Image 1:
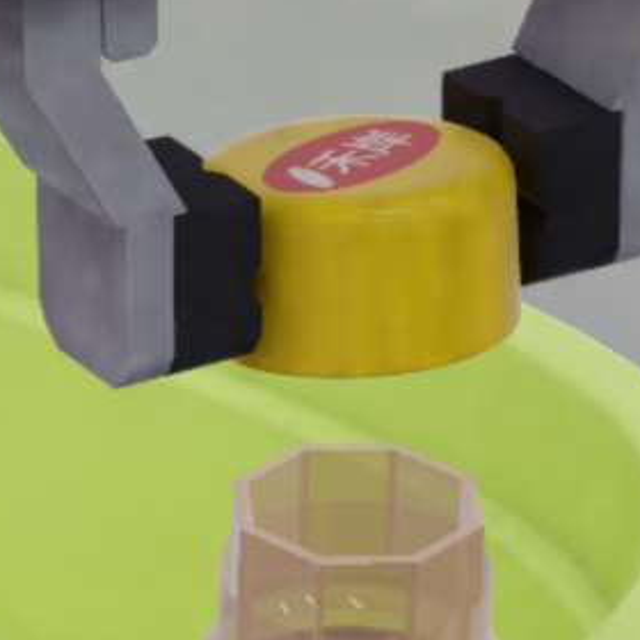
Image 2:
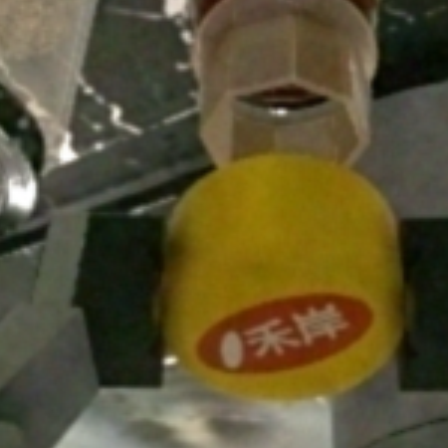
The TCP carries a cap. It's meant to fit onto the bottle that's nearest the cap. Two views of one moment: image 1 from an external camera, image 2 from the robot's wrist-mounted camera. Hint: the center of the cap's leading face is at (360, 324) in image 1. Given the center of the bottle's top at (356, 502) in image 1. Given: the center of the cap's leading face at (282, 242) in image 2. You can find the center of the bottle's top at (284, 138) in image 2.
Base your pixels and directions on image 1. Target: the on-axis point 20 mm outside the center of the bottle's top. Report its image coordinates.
(363, 321)
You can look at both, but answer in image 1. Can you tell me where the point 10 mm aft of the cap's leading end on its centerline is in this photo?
(355, 226)
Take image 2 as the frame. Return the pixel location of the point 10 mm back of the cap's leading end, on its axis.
(282, 295)
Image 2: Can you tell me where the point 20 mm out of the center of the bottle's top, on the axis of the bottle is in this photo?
(284, 244)
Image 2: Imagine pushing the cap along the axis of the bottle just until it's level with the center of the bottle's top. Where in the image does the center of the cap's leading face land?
(282, 138)
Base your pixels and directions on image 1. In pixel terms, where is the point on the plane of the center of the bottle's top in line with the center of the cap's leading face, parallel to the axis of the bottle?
(353, 502)
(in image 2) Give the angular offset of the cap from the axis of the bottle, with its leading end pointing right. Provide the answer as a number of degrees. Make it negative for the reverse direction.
0
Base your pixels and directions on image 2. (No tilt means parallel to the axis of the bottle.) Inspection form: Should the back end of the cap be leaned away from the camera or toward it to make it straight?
The back end should be leaned 10° away from the camera.
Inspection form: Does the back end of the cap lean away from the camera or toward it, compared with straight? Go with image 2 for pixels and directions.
The back end leans 10° toward the camera.
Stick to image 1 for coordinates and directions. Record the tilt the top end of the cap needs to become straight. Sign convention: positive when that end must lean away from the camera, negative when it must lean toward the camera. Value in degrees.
-8°
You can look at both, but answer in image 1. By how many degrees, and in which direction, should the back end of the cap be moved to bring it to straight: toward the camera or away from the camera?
8°, toward the camera
